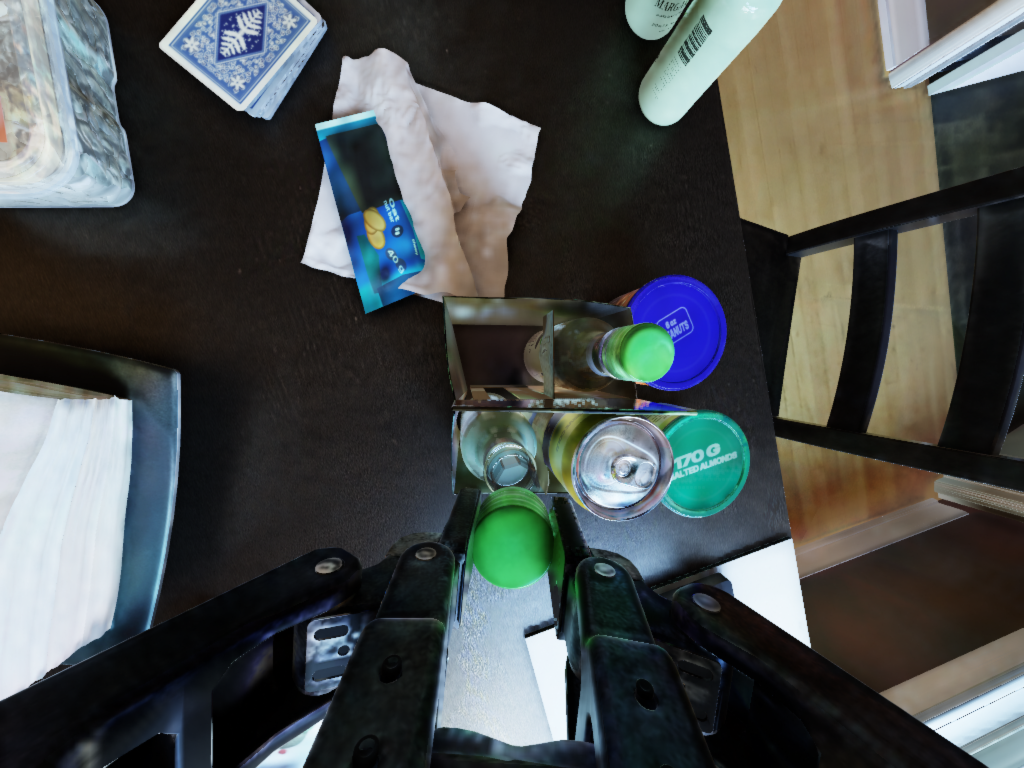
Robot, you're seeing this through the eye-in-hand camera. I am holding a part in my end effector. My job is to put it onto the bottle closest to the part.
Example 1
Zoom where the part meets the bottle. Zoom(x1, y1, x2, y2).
zoom(420, 420, 560, 560)
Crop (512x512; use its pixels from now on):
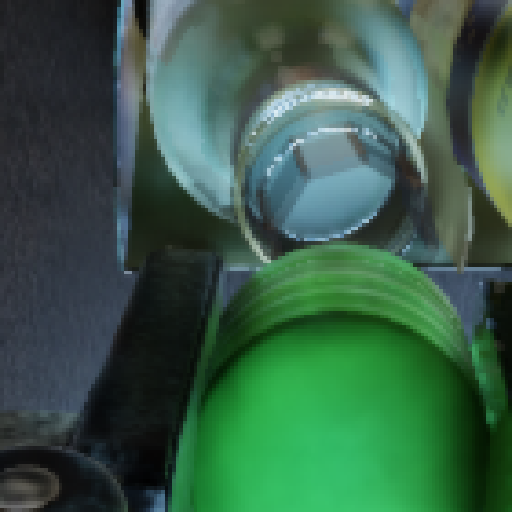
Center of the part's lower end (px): (339, 375)
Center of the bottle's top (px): (354, 241)
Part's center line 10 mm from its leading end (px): (339, 423)
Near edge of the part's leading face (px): (294, 249)
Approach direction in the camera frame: [-0.15, -0.07, 0.99]
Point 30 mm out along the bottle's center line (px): (408, 368)
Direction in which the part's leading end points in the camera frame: [0.00, 0.00, 1.00]
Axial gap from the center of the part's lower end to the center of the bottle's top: 22.5 mm
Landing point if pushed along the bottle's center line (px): (309, 279)

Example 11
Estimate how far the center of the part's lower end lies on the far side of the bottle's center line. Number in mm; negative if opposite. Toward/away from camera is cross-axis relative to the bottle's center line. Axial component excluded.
+2.2

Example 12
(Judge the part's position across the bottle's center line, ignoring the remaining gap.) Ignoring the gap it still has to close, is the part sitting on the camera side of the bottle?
No

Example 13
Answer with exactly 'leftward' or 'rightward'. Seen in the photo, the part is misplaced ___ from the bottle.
leftward

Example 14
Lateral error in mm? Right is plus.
-6.3 mm

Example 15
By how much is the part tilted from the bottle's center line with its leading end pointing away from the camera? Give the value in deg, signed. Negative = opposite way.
+7.0

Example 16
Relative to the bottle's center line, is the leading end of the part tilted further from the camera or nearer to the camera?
Further

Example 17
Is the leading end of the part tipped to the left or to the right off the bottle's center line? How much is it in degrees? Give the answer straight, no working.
6.6 deg right

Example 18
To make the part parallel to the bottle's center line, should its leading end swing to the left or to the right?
Left
